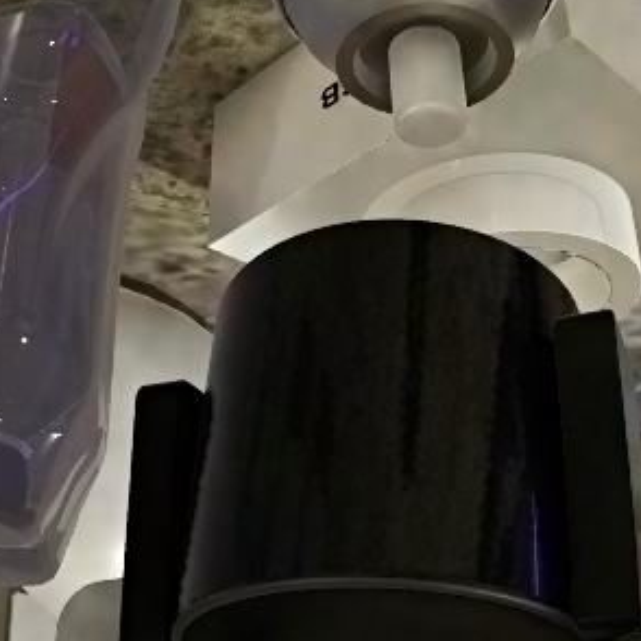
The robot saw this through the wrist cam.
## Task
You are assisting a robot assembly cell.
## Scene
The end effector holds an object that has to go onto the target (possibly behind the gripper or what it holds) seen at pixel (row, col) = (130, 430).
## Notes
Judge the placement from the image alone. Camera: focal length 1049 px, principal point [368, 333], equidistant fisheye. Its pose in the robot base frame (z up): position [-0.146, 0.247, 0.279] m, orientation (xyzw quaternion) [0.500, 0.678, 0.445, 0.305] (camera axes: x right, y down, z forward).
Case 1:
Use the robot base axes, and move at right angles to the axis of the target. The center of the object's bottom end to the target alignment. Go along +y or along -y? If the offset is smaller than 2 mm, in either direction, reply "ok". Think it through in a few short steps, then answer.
Move right ≈ 6.7 mm, along [-0.38, 0.92, 0.00]
Move farther from the camera ≈ 1.0 mm, along [0.92, 0.38, 0.00]
y: 6.7 × 0.92 + 1.0 × 0.38 = 6.5 mm
Answer: +y

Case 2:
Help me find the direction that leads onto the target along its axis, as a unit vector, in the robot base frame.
[0.00, 0.00, -1.00]

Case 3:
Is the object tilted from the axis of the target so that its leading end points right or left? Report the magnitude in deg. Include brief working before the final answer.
Leading end at [399, 342]
30 mm back along its center line: [390, 534]
If it were straight, that would be at [408, 550]
The difference has a component of 15.8 px left
At about 7.75 px/mm, that's 15.8 / 7.75 = 2.0 mm
Its back end leans asin(2.0 / 30) = 4° that way, so its leading end points right
Answer: 4° right

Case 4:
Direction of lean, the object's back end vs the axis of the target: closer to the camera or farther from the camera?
Closer

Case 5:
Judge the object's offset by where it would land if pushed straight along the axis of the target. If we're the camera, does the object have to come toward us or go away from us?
away from us

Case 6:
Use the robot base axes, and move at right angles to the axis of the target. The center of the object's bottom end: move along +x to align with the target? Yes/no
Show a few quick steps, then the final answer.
Move right ≈ 6.7 mm, along [-0.38, 0.92, 0.00]
Move farther from the camera ≈ 1.0 mm, along [0.92, 0.38, 0.00]
x: 6.7 × -0.38 + 1.0 × 0.92 = -1.6 mm
Answer: No

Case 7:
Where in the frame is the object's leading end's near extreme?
[390, 217]

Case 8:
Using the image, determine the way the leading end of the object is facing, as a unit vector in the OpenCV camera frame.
[0.05, -0.80, 0.59]

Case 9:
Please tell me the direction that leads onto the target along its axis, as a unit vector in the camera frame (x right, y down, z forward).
[-0.03, -0.91, 0.42]

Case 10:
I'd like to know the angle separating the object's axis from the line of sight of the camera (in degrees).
54

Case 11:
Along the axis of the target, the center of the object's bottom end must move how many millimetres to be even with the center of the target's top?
37.1 mm

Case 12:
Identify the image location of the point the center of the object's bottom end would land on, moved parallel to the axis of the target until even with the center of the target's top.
[388, 129]
